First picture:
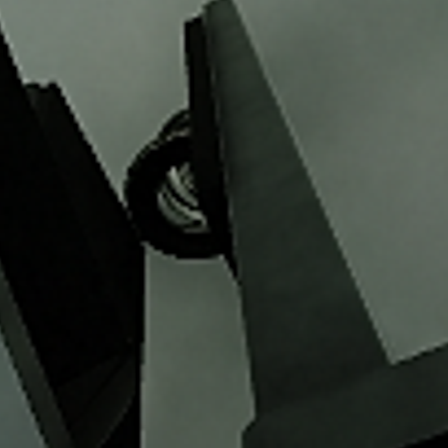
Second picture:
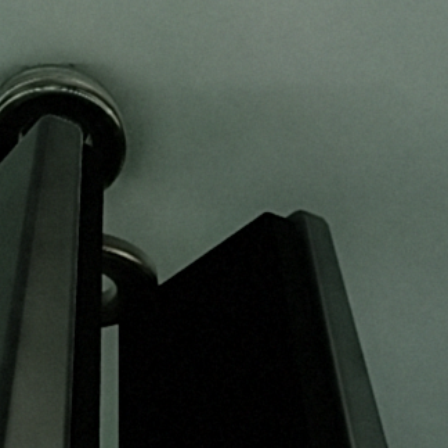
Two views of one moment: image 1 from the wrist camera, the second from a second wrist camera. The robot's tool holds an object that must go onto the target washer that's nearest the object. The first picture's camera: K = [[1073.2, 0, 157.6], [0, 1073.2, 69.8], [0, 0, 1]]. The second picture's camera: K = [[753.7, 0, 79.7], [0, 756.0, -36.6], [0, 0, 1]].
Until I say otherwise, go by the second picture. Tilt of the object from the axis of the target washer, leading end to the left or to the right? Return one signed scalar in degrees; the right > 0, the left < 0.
-6
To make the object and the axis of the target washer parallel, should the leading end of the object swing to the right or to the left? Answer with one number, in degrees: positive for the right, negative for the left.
6
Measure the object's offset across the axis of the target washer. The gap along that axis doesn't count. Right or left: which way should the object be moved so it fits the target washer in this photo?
left
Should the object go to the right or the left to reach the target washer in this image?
The left
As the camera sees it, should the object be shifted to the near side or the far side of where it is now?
the near side
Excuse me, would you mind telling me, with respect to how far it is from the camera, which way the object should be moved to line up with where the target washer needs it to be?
Nearer the camera
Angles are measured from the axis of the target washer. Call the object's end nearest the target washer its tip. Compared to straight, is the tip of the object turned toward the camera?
Yes
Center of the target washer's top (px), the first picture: (208, 166)
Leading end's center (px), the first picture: (194, 191)
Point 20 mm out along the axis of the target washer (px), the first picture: (167, 199)
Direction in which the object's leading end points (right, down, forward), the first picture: [0.01, -0.33, 0.94]
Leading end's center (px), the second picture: (69, 274)
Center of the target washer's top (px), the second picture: (55, 147)
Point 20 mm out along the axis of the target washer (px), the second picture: (35, 247)
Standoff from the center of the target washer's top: 21.3 mm
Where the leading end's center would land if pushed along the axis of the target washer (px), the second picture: (84, 164)
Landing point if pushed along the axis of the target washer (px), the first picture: (234, 157)
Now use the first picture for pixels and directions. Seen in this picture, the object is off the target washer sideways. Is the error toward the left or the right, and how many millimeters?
Toward the right, 4.3 mm
